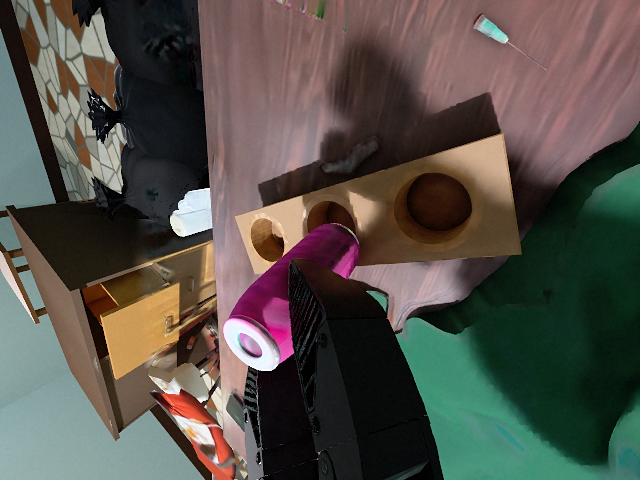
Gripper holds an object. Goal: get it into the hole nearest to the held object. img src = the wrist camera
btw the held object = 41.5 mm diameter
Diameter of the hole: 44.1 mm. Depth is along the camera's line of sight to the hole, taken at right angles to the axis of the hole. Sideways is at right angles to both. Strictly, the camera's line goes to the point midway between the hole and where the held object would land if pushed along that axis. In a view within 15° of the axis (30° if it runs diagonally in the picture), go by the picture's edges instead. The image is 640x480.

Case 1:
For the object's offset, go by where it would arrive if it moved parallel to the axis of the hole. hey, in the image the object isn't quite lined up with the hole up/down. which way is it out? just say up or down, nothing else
down
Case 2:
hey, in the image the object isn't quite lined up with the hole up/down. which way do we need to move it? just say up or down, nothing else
up
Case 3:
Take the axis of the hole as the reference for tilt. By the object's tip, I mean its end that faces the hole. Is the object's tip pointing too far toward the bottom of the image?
No
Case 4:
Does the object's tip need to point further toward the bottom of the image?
Yes
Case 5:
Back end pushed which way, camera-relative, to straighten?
Away from the camera.
